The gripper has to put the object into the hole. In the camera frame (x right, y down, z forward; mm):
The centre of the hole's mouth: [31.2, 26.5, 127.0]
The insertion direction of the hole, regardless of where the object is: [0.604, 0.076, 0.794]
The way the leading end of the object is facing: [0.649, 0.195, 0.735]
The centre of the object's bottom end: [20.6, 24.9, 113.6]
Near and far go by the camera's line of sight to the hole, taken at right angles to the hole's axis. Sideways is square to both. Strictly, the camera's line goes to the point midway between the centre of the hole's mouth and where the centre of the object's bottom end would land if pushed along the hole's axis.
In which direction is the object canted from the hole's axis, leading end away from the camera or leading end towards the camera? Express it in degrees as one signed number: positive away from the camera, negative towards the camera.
-2
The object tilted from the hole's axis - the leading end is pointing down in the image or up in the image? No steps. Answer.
down
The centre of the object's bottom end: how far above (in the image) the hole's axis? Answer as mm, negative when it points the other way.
0
